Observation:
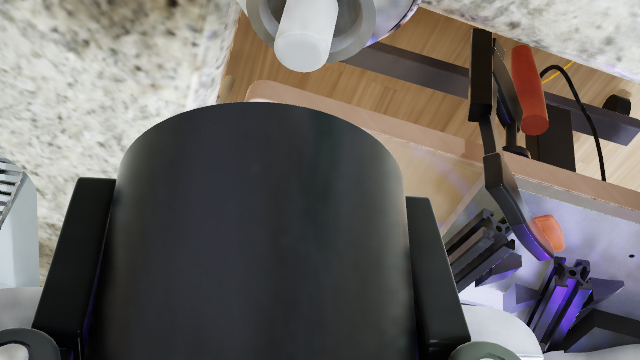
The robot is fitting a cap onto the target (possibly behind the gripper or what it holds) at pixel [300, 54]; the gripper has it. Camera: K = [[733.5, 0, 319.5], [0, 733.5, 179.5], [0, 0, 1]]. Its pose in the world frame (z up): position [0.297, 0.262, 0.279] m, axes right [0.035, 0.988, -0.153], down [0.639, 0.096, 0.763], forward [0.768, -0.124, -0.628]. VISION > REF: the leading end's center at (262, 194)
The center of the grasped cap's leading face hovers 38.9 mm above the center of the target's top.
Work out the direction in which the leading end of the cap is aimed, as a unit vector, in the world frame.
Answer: [-0.07, -0.15, -0.99]

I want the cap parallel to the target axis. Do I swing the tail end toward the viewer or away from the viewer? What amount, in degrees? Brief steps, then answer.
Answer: If it were straight, the cap would be seen about 53° from end-on
It's seen about 56° from end-on
Its tail end leans 56 - 53 = 3° away from the viewer, so its leading end points toward the viewer
So: Toward, 3°

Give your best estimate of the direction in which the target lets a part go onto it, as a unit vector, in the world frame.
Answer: [0.00, 0.00, -1.00]

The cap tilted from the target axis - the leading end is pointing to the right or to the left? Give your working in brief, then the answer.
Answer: Leading end at (262, 194)
30 mm back along its center line: (254, 350)
If it were straight, that would be at (223, 343)
The difference has a component of 32.0 px to the right
At about 6.36 px/mm, that's 32.0 / 6.36 = 5.0 mm
Its tail end leans asin(5.0 / 30) = 10° that way, so its leading end points to the left
So: Left

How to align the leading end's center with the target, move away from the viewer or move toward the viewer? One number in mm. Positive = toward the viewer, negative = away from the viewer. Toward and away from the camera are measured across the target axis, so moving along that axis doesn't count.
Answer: 0.1

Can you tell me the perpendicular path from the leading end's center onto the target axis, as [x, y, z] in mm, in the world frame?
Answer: [-0.1, 0.2, 0.0]

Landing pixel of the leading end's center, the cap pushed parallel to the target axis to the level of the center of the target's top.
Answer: (299, 54)
